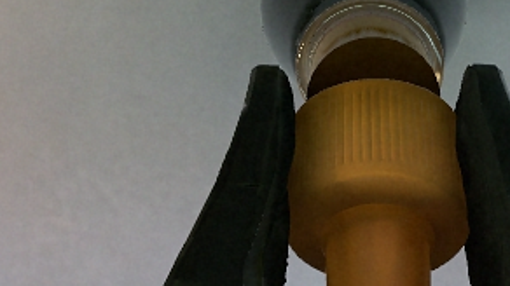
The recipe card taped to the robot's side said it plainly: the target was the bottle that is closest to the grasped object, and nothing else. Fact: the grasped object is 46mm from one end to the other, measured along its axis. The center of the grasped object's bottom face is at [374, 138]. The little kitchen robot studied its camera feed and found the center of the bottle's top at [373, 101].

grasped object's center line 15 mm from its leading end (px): [376, 210]
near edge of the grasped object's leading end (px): [366, 77]
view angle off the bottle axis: 22°
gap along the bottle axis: 9.2 mm
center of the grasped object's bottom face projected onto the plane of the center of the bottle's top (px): [372, 117]

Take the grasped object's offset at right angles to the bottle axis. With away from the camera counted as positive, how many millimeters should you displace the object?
-3.2 mm

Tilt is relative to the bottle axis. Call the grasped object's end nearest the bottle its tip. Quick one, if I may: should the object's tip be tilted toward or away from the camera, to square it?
Away

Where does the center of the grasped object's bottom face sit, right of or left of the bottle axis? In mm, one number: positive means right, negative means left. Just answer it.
-0.5

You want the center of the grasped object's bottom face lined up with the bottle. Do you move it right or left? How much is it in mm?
0.5 mm right

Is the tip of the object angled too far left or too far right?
Too far right

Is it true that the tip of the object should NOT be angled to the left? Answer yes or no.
no
